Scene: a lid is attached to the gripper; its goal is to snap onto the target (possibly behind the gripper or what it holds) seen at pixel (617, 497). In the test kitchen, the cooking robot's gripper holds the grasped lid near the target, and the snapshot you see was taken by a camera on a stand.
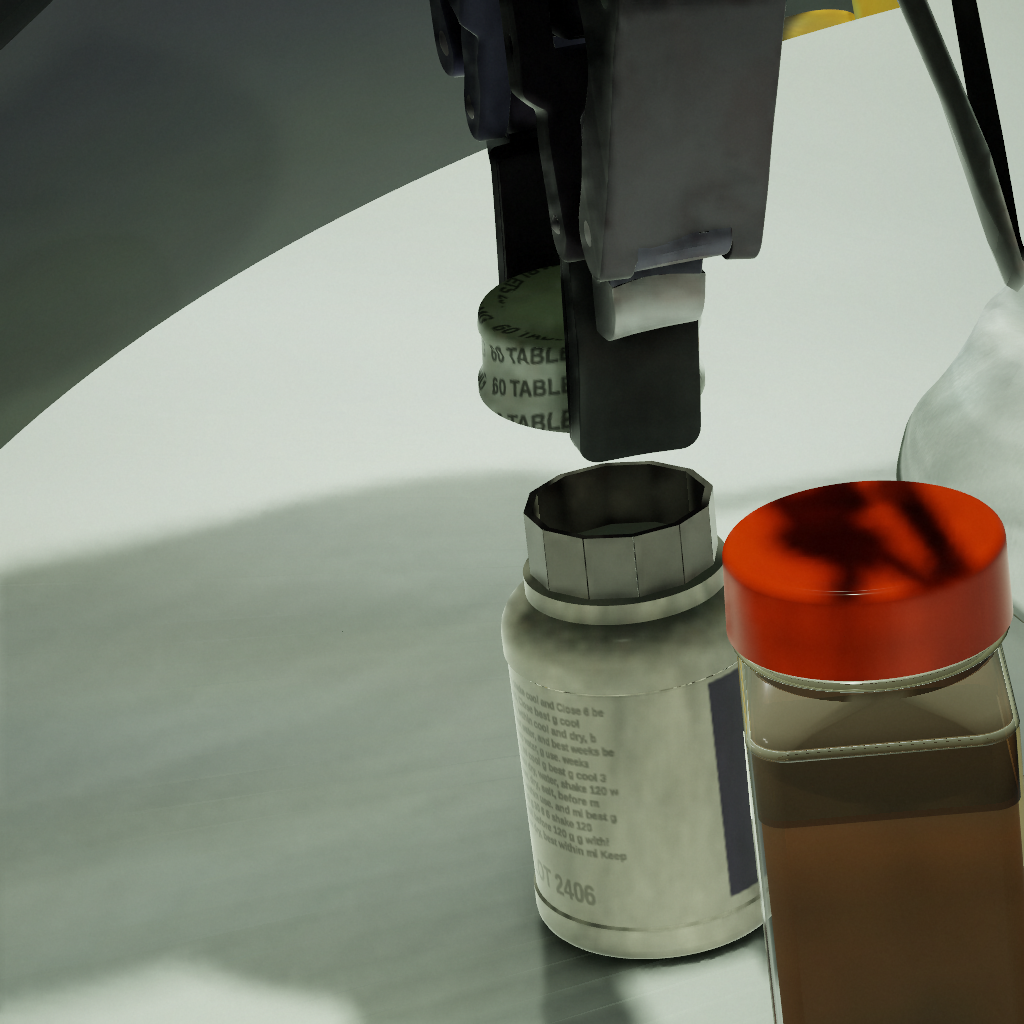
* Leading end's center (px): (591, 383)
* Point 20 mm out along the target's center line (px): (605, 393)
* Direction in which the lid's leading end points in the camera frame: [0.04, 0.89, 0.46]
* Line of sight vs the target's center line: 66°
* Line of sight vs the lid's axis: 65°
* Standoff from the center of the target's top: 22.5 mm
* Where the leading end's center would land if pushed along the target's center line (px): (605, 501)
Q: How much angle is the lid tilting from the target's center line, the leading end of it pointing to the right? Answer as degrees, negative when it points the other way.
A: -4
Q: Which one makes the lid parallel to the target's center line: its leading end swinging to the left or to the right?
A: Right
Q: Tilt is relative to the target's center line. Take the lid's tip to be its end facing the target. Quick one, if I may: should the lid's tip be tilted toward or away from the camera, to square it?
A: Toward
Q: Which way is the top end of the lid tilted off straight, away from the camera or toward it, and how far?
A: Toward the camera, 3 degrees
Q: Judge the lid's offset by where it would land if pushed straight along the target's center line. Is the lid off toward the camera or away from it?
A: toward
